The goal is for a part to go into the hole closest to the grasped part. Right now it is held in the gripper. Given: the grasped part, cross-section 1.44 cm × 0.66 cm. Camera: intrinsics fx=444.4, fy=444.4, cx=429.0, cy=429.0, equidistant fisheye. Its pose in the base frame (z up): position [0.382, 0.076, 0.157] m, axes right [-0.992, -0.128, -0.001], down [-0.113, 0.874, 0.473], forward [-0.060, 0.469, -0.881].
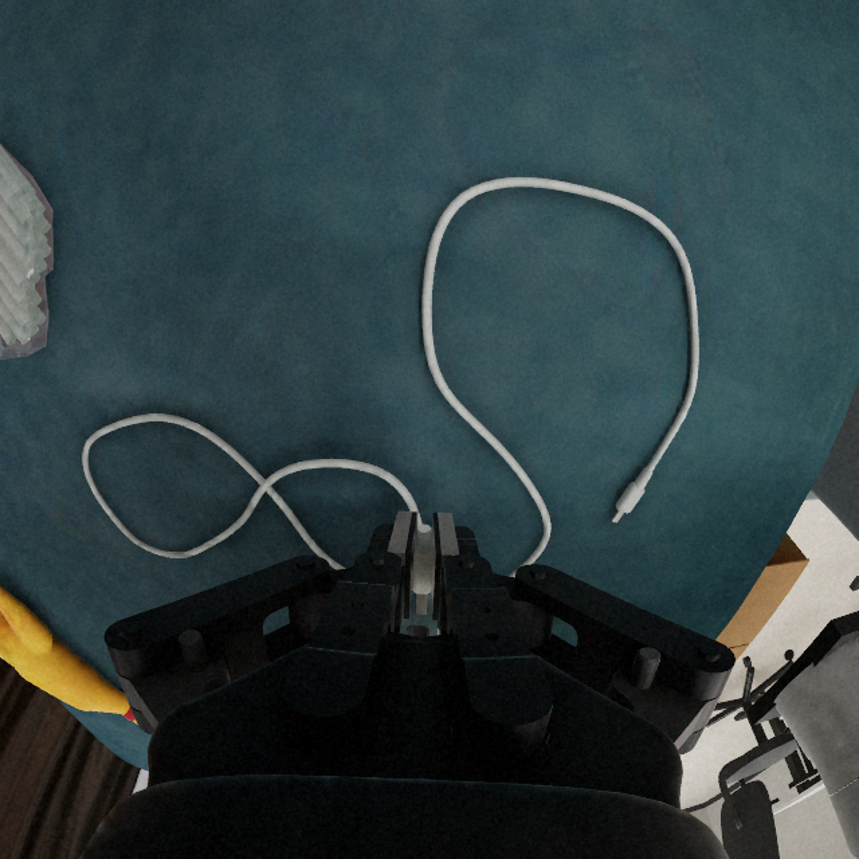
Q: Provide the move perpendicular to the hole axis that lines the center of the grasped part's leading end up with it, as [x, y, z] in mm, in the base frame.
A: [0.1, 0.0, 9.5]
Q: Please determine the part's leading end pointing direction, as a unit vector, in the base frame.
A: [-0.09, 1.00, -0.01]
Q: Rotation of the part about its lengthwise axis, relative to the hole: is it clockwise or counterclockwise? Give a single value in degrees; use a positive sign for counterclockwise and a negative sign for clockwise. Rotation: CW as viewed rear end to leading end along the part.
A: -1
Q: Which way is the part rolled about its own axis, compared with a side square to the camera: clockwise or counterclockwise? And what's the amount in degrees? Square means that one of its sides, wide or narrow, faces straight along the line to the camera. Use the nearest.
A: 0°
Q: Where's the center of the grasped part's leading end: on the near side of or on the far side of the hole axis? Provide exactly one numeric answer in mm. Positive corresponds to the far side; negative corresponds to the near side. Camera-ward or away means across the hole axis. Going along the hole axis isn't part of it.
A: 9.5
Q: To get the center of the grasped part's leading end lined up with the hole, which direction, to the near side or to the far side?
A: Near side
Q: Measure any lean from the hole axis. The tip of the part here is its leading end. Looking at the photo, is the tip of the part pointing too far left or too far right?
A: It's pointing too far right.
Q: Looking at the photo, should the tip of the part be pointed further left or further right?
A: It should be pointed further left.
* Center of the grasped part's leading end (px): [421, 601]
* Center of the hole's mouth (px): [417, 643]
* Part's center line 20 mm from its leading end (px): [422, 564]
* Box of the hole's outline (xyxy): [406, 626, 428, 660]
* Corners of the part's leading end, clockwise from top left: [416, 589], [428, 589], [427, 614], [414, 614]
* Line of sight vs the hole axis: 34°
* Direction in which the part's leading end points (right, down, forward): [-0.03, 0.88, 0.48]
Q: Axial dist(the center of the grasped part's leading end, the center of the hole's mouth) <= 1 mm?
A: No
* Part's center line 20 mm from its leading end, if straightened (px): [427, 564]
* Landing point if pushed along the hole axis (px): [418, 623]
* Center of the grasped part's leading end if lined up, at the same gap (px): [421, 621]
